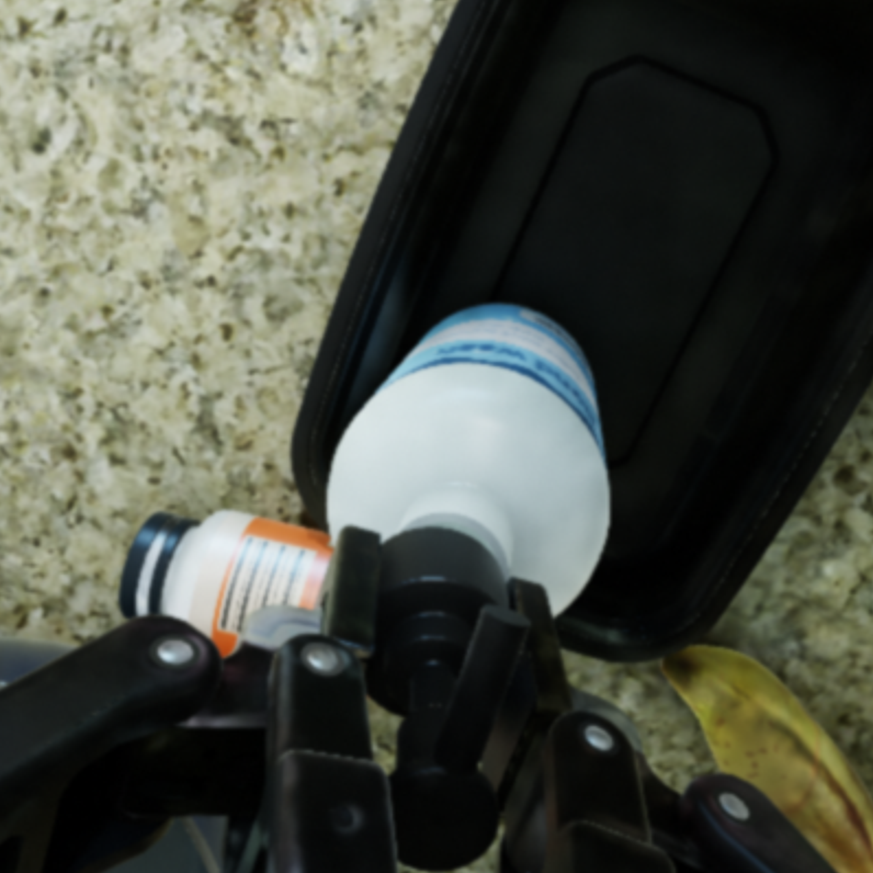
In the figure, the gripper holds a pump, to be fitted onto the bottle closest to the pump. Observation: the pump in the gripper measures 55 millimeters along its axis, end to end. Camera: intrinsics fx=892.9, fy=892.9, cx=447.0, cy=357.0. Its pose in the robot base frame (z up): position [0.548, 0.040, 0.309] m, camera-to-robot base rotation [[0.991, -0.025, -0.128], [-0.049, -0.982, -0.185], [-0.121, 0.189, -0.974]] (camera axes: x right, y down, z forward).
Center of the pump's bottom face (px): [431, 592]
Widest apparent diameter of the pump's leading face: 149 px
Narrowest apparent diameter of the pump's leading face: 131 px
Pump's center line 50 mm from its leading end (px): [436, 796]
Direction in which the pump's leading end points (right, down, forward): [-0.03, -0.28, 0.96]
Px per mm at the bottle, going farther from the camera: 4.8

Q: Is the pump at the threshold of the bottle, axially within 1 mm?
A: No
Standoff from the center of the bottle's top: 9.0 mm
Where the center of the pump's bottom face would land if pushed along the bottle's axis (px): [437, 572]
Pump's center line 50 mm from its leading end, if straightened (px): [378, 763]

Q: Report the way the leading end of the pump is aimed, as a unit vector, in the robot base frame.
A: [-0.14, 0.10, -0.98]

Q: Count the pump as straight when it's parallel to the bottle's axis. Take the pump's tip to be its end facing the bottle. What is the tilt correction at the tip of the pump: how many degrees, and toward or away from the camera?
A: 3° away from the camera

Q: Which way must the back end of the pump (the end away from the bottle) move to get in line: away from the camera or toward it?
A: Toward it

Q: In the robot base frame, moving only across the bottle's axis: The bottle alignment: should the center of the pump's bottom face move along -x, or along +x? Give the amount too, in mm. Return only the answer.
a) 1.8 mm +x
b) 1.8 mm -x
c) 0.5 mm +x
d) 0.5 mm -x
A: a

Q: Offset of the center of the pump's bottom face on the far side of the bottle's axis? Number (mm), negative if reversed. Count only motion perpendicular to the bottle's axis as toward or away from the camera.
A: 0.8

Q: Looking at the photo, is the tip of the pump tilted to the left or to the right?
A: To the left.

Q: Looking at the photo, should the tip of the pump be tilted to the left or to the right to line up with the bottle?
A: To the right.

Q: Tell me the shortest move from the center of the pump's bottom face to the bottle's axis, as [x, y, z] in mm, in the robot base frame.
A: [1.8, 0.3, 0.0]

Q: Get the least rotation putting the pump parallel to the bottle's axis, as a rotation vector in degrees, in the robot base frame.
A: [-6, -8, 0]
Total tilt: 10°
